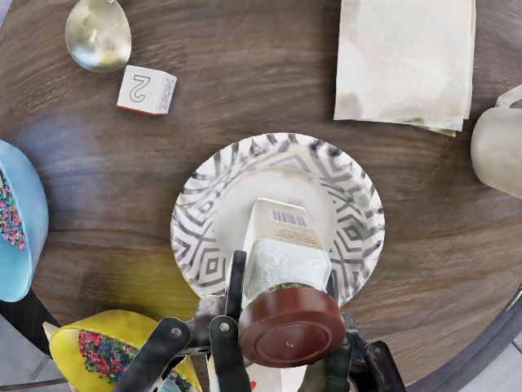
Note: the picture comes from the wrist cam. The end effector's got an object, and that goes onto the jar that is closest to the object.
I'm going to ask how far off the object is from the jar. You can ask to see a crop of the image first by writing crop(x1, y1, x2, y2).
crop(210, 252, 350, 392)
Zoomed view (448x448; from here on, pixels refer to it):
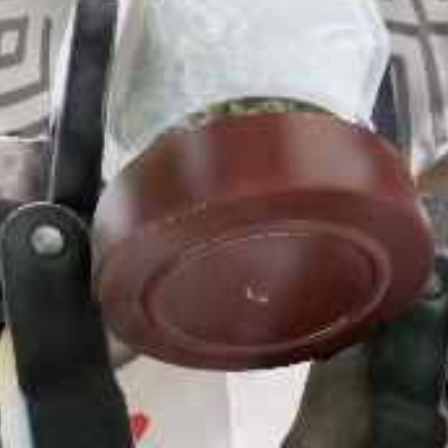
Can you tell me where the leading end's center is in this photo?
(256, 222)
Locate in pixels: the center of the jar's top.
(252, 193)
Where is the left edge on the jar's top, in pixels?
(118, 211)
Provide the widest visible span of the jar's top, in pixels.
271 px
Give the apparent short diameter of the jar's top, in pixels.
196 px
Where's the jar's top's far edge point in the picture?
(266, 281)
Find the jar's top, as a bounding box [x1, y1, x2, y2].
[115, 82, 385, 283]
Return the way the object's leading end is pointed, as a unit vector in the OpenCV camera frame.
[-0.04, -0.43, 0.90]
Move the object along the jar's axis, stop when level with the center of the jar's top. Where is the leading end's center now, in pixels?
(251, 193)
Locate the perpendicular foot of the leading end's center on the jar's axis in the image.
(257, 222)
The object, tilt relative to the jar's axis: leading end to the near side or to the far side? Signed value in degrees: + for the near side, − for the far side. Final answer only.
9
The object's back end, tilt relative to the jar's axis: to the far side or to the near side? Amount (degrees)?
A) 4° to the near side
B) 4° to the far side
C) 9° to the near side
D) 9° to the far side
D
